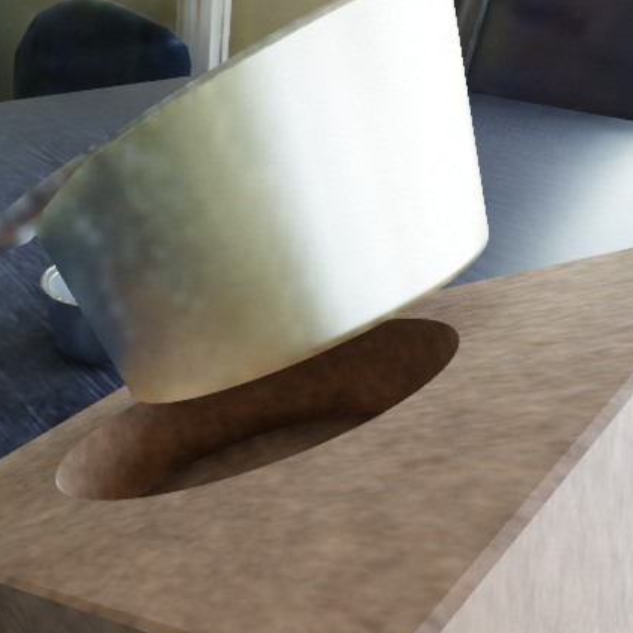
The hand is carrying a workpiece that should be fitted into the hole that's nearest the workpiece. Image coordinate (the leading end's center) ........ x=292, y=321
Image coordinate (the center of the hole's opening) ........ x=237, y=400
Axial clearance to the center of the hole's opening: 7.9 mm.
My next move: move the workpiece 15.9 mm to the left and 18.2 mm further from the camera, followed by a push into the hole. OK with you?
No. That move goes the wrong way. Tilt the workpiece's tail end 4° to the right, pivoting on its leading end. Shift the workpiece 15.9 mm to the left and 18.2 mm nearer to the camera. Then guide it straight in.
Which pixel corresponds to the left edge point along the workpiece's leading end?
x=135, y=393
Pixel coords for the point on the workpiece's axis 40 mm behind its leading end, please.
x=222, y=136
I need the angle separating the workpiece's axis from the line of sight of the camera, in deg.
79°
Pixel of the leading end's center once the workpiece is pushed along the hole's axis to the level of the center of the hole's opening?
x=302, y=355
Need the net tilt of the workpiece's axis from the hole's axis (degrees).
4°
